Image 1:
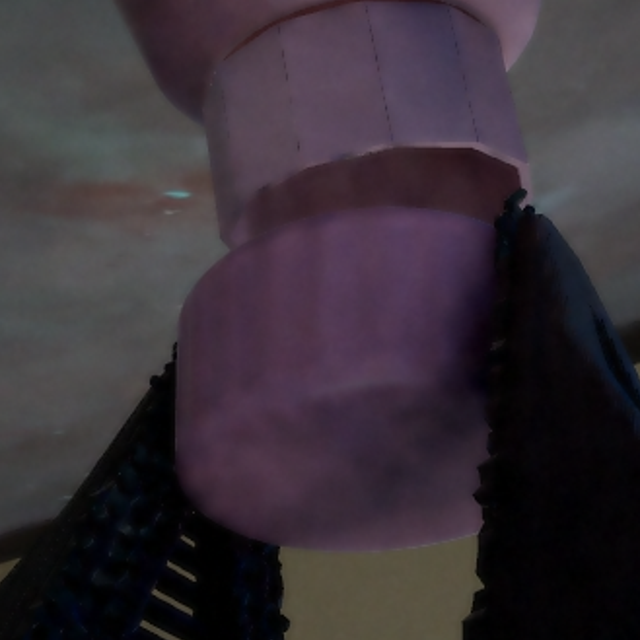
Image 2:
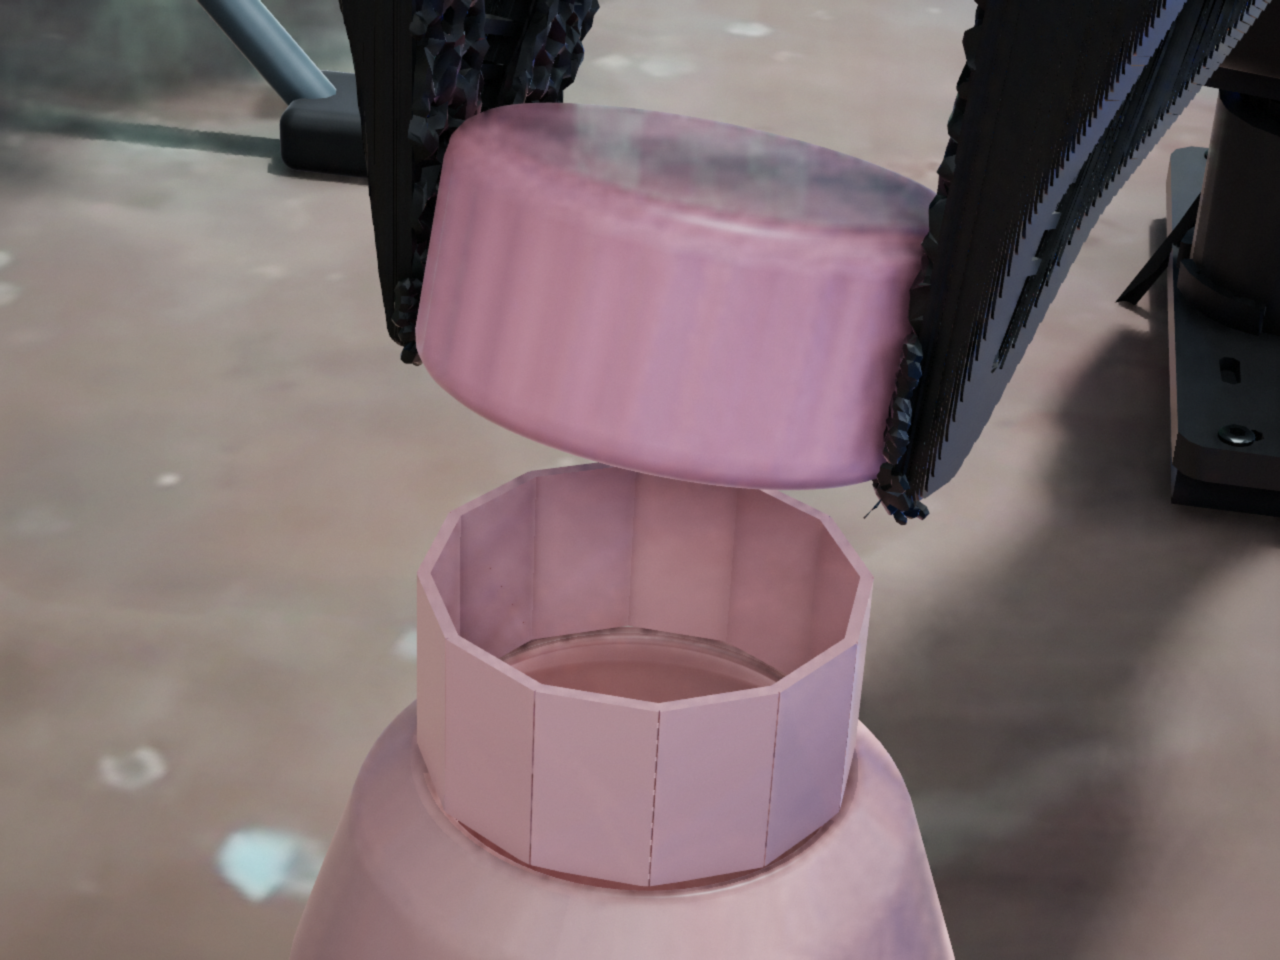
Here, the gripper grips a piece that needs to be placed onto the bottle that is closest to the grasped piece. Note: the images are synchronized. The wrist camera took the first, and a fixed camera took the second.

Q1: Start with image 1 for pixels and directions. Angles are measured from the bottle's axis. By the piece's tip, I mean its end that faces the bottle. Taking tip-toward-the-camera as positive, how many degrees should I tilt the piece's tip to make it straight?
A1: 14 degrees

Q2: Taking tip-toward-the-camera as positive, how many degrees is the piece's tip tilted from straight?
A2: -14 degrees

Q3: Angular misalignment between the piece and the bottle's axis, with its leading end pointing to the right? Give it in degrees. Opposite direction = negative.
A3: 4

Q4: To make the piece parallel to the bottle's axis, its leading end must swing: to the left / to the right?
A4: Left

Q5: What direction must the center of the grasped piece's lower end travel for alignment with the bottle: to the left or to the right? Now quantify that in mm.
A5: Right, 4 mm

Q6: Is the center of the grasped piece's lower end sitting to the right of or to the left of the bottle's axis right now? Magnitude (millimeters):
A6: Left, 4 mm

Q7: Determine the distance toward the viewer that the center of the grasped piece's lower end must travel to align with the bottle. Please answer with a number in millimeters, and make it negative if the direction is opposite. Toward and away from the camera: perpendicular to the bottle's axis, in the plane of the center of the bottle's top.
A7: -5

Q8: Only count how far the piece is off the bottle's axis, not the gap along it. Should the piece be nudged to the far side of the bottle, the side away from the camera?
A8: Yes
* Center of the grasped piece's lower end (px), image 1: (369, 316)
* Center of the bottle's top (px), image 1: (378, 218)
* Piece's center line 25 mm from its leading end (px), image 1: (384, 477)
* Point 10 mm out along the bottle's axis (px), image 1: (390, 279)
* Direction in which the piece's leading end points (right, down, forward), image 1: [-0.07, -0.84, 0.54]
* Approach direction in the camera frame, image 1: [-0.17, -0.93, 0.31]
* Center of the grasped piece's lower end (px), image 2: (667, 404)
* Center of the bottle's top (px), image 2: (646, 574)
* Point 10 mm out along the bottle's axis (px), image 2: (651, 493)
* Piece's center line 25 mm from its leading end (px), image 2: (714, 170)
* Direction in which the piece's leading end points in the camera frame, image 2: [-0.19, 0.93, 0.31]
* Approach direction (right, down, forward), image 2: [-0.04, 0.85, 0.52]
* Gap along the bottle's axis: 17 mm
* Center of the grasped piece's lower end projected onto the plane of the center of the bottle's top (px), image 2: (659, 541)
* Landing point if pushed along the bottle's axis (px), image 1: (349, 208)
